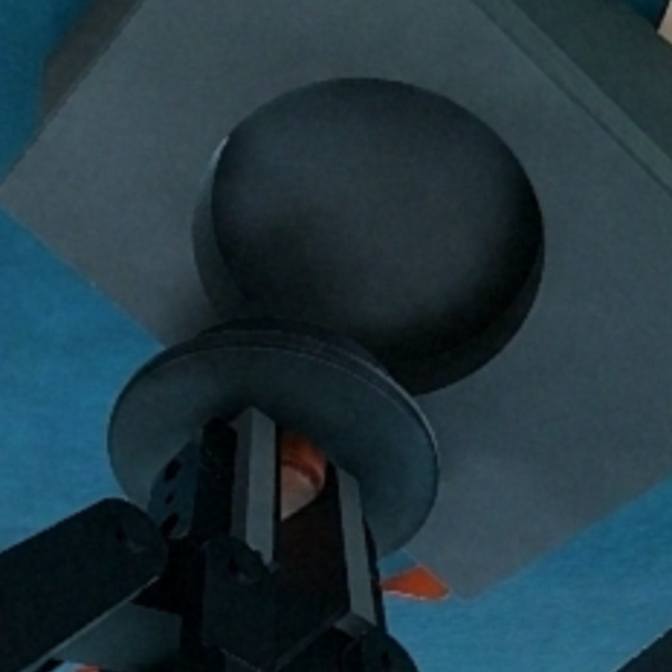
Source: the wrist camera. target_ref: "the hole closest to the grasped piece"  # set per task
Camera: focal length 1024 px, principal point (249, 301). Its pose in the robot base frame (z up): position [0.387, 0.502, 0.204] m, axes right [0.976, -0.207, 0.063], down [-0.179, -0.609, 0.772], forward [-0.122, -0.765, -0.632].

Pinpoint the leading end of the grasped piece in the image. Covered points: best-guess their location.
(280, 414)
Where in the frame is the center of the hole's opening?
(361, 251)
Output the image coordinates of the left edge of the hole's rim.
(195, 197)
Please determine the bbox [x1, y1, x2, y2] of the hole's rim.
[192, 77, 544, 399]
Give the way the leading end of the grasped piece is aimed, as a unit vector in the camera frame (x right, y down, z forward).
[0.17, -0.59, 0.79]
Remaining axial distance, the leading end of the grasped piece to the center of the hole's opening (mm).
9.5 mm
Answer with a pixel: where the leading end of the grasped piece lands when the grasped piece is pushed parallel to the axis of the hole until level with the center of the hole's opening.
(289, 388)
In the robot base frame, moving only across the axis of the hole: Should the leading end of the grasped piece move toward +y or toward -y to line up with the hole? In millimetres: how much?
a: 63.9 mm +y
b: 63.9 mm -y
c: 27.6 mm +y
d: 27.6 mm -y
c
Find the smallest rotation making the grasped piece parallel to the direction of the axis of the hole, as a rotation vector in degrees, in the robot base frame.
[-9, -2, -1]
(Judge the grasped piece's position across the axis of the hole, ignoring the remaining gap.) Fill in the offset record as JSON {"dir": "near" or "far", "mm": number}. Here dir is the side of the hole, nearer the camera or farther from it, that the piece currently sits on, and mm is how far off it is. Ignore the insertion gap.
{"dir": "far", "mm": 34.7}
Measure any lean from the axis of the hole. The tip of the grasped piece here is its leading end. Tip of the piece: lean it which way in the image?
Right
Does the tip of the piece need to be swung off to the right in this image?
Yes.
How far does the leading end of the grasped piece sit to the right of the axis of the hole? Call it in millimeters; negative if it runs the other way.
-5.1
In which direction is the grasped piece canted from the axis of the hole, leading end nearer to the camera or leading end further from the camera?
Nearer
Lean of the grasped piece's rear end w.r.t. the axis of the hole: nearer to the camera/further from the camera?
Further
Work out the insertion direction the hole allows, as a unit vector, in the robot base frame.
[0.19, -0.42, -0.88]
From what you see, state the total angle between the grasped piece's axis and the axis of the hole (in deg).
9
